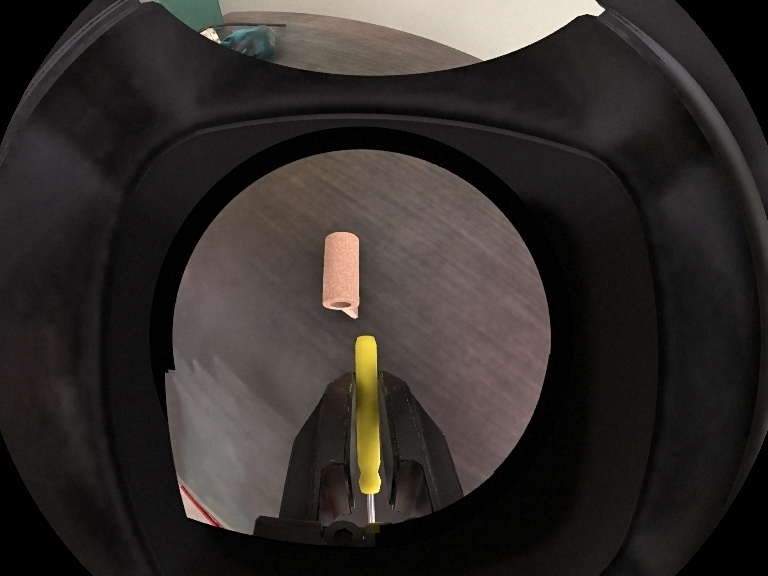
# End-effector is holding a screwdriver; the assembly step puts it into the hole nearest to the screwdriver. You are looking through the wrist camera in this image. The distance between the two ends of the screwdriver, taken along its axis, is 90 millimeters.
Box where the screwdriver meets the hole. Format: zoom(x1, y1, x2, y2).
zoom(300, 270, 450, 420)
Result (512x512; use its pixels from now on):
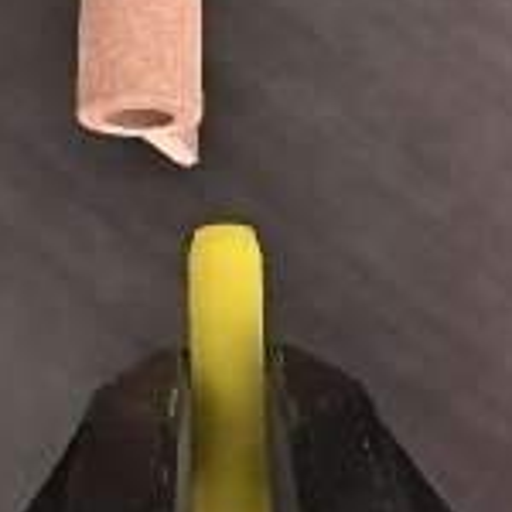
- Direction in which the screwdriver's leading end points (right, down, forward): [-0.03, -0.91, 0.41]
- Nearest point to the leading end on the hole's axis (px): [139, 244]
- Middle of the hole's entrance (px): [139, 119]
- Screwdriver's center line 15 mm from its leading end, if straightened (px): [228, 357]
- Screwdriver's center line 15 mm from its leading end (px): [227, 356]
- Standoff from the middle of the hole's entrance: 16.8 mm

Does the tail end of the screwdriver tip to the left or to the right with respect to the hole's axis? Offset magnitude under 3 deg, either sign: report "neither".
neither

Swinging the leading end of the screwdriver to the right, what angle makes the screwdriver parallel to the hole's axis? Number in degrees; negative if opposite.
-1

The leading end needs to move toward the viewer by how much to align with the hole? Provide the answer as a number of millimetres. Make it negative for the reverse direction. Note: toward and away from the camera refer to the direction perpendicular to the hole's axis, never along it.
-9.6

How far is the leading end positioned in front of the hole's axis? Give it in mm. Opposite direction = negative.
9.6
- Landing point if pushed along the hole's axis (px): [221, 96]
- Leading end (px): [224, 231]
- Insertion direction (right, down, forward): [-0.04, -0.94, 0.34]
